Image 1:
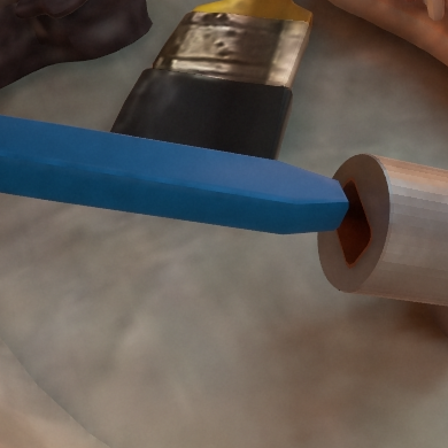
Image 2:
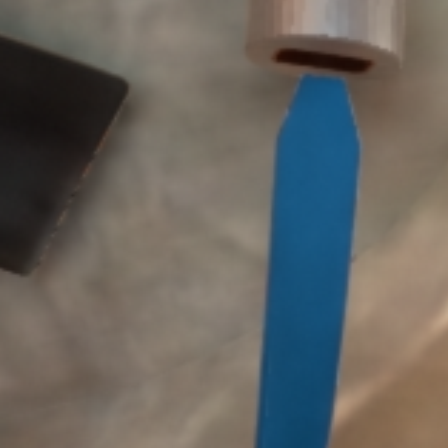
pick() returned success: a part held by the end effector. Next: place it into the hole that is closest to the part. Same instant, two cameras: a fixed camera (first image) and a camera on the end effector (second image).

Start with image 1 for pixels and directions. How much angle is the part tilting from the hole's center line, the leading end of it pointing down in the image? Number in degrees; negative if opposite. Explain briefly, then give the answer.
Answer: Leading end at (337, 205)
50 mm back along its center line: (100, 168)
If it were straight, that would be at (101, 163)
The difference has a component of 5.1 px down in the image
At about 5.35 px/mm, that's 5.1 / 5.35 = 1.0 mm
Its rear end leans asin(1.0 / 50) = 1° that way, so its leading end points up in the image
Answer: -1
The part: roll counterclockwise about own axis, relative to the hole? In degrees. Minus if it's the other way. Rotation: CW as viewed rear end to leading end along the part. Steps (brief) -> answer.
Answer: Across its leading end, its midline runs from (329, 221) to (346, 189)
Matched to the hole, that would run from (329, 219) to (347, 191)
So it's rolled about 9° counterclockwise
Answer: 9
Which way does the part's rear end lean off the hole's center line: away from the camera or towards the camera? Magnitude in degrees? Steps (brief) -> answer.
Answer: If it were straight, the part would be seen about 62° from end-on
It's seen about 62° from end-on
Its rear end leans 62 - 62 = 0°
Answer: 0°
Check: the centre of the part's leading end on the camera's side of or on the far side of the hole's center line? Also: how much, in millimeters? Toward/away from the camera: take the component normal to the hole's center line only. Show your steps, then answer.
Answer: Image 1: leading end at (337, 205), hole at (350, 221)
Image 2: leading end at (322, 78), hole at (322, 61)
Let g be the gap along the axis, d the offset away from image 1's camera, and s the offset downward in image 1
s ≈ -2.9 mm
In image 1 it looks 3.1 mm out along the axis: 0.87 g + 0.49 d + 0.01 s = 3.1
In image 2 it looks 0.1 mm across the axis (right is positive): -0.85 d + 0.53 s = 0.1
Solving: g = 4.7 mm, d = -1.9 mm
Answer: Camera's side, 1.9 mm
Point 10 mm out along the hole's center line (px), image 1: (308, 214)
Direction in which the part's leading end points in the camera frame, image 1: [0.94, 0.15, 0.30]
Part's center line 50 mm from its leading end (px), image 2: (302, 338)
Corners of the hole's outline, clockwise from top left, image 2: (282, 47), (375, 61), (360, 74), (272, 61)
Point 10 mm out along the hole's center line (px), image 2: (320, 109)
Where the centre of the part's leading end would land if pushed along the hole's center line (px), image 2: (323, 56)
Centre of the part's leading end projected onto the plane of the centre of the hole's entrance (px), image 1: (357, 209)
